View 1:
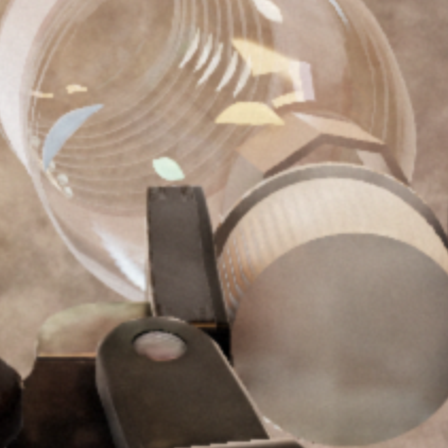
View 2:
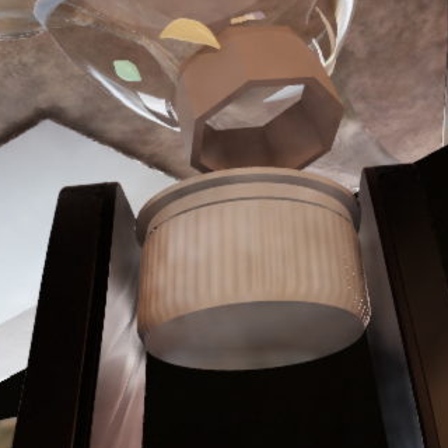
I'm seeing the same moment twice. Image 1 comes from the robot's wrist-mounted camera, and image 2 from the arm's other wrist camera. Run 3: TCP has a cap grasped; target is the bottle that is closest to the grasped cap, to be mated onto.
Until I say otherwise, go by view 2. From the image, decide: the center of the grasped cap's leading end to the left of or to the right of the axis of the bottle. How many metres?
0.007 m left

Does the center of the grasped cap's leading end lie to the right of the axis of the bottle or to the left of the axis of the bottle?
left

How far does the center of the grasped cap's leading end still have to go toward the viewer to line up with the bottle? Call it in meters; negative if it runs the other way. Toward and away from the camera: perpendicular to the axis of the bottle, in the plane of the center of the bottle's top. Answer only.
0.002

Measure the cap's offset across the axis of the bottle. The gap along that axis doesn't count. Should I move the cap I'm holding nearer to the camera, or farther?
I should move it nearer.

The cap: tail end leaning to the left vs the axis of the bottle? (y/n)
yes

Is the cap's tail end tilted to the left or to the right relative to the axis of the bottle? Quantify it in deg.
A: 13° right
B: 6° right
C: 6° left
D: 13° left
D

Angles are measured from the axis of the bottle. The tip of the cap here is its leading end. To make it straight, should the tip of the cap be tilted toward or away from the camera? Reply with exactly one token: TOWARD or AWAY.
AWAY

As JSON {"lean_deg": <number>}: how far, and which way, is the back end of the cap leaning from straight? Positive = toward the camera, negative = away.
{"lean_deg": -4}

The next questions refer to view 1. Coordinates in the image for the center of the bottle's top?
(334, 220)

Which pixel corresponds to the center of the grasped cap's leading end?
(326, 277)

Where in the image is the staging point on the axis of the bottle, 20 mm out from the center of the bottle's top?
(401, 274)

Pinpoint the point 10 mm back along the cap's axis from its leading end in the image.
(341, 317)

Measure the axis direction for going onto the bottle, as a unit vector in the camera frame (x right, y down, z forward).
[-0.20, -0.13, 0.97]

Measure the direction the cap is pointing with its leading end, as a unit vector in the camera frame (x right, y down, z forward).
[0.02, -0.24, 0.97]

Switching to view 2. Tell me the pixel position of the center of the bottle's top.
(268, 136)

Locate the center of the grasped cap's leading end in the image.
(250, 225)

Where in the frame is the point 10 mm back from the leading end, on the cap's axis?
(254, 295)

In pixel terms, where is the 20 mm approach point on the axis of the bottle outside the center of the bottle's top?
(311, 248)

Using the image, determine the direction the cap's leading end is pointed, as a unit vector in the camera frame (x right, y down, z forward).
[-0.09, -0.81, 0.58]

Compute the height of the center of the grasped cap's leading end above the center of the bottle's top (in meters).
0.012

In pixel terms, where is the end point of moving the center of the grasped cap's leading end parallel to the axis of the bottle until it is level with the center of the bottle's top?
(229, 158)

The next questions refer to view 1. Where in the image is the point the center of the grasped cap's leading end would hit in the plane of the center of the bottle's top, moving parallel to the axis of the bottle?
(290, 243)
